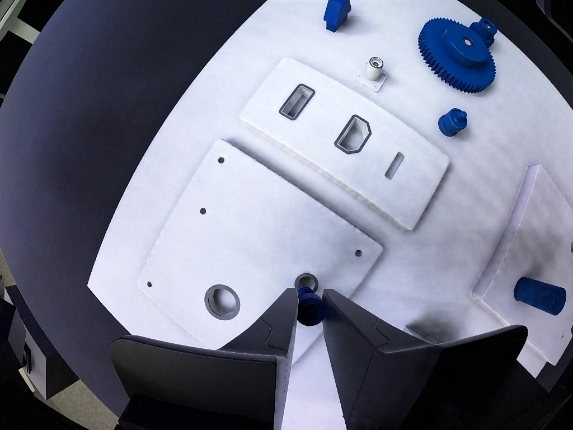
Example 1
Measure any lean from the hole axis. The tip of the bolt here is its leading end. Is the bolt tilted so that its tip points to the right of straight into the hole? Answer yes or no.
no
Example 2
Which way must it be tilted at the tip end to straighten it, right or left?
right
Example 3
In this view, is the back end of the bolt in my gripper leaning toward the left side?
No
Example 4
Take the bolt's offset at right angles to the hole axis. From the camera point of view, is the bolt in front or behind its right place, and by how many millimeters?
Behind, 3.7 mm
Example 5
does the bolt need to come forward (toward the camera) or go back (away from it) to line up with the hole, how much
forward, 3.7 mm
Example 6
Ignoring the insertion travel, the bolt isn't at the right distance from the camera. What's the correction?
Bring it closer to the camera.
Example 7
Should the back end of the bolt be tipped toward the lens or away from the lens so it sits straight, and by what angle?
Away from the lens, 3°
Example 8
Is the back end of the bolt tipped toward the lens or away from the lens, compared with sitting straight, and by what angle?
Toward the lens, 3°
